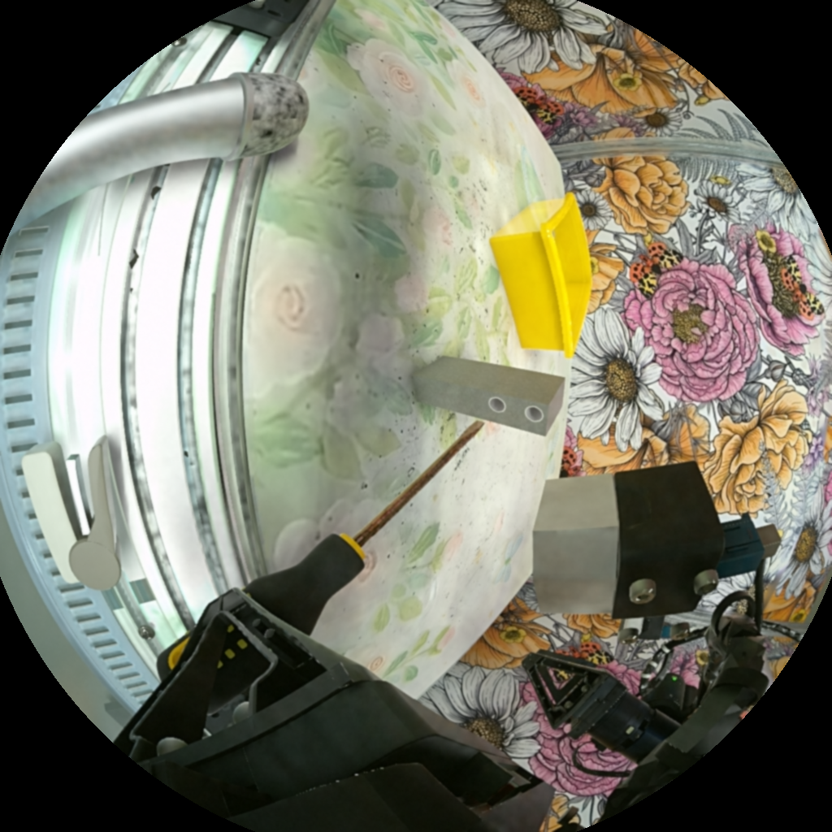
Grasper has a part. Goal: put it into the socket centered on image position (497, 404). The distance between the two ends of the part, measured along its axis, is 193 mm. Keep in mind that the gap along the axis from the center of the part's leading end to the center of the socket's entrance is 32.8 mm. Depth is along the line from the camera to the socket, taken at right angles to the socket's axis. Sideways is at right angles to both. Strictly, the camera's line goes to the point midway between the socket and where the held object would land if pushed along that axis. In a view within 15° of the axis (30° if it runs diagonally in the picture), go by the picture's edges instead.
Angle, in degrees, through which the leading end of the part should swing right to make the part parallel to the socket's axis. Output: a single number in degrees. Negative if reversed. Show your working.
Leading end at [480, 421]
50 mm back along its center line: [427, 475]
If it were straight, that would be at [428, 476]
The difference has a component of 1.1 px left
At about 2.16 px/mm, that's 1.1 / 2.16 = 0.5 mm
Its tail end leans asin(0.5 / 50) = 1° that way, so its leading end points right
So: -1
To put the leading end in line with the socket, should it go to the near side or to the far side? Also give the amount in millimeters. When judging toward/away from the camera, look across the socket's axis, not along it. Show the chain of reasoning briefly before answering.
Leading end at [480, 421], socket at [497, 404]
Gap along the axis ≈ 32.8 mm
Pushed straight in, it lands at [504, 396]
Its miss has a component of 11.3 px to the near side
Scale that way ≈ 1.2 px/mm
Offset = 11.3 / 1.2 = 9.4 mm
So: 9.4 mm to the far side
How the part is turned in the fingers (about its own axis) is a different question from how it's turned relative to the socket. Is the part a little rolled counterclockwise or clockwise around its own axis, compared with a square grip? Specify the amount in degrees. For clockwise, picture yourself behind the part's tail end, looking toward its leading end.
Unclear from this view: somewhere between 30° clockwise and 3° counterclockwise. A closer look or another angle would help.
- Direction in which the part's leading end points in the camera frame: [0.62, -0.48, 0.62]
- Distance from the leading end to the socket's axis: 9.4 mm
